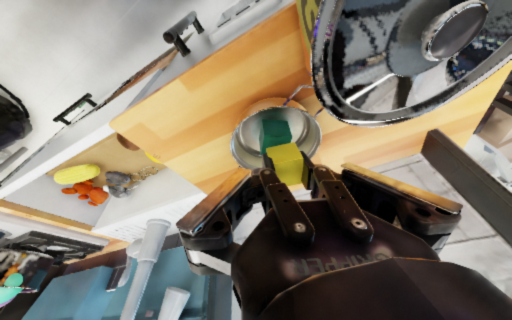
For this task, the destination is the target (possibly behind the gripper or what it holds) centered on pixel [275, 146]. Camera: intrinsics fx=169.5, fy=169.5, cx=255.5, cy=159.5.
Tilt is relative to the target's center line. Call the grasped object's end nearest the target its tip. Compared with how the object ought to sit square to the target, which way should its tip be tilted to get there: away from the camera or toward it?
Toward it
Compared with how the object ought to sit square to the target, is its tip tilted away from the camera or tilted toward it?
Away from the camera
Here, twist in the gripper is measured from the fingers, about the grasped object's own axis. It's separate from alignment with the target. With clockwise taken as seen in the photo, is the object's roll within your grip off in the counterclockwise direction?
Yes
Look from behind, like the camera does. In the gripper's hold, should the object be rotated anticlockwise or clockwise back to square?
It should be rotated clockwise by 10.5 degrees.
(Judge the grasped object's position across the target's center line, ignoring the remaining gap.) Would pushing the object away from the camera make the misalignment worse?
Yes
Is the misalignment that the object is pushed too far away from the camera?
Yes
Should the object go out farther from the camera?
No
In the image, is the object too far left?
No
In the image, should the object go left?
Yes
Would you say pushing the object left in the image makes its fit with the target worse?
No
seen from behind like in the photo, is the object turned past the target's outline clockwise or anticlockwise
anticlockwise
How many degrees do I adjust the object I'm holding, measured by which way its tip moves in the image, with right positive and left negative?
3.8°
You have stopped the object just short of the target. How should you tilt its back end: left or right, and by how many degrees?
Left, 3.8°
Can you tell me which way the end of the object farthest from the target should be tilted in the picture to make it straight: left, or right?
Left
